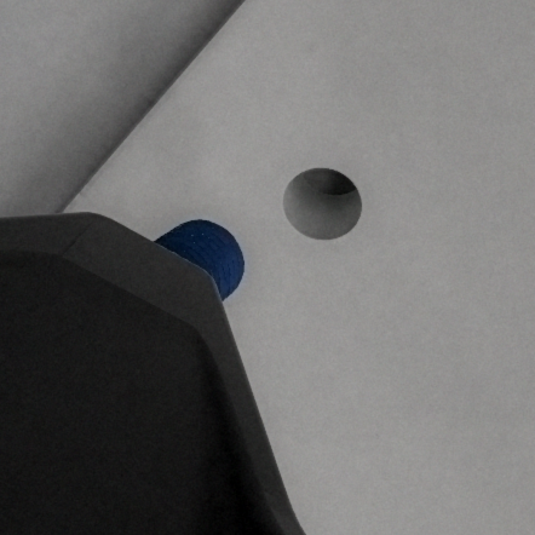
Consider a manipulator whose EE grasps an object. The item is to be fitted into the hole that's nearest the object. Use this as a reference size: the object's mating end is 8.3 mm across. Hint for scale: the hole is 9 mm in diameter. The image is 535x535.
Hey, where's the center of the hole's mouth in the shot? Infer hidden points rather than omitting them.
(321, 204)

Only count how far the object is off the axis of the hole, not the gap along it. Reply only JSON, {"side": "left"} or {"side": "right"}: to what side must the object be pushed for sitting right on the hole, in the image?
{"side": "right"}

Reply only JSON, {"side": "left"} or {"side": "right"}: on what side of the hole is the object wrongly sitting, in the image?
{"side": "left"}

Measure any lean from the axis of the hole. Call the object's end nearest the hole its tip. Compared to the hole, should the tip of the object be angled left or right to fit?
Left.

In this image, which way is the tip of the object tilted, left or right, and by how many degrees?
Right, 12 degrees

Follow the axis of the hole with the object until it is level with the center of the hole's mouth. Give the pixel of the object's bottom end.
(252, 162)

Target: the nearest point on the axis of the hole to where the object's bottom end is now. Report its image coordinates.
(289, 311)

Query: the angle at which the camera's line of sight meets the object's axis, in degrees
28°

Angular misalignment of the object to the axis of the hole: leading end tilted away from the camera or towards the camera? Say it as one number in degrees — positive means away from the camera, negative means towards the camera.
4

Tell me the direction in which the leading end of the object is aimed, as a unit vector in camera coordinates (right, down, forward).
[0.44, -0.22, 0.87]

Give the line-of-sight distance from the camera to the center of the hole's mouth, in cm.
13.1 cm

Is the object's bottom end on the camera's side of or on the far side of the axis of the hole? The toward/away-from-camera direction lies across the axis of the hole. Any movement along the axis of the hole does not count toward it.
camera's side

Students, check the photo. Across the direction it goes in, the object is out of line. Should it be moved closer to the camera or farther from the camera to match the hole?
Farther

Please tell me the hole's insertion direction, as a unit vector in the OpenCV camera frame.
[0.28, -0.37, 0.89]

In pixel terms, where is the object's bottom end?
(204, 259)

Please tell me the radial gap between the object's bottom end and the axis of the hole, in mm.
9.5 mm

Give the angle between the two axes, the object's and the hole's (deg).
12°
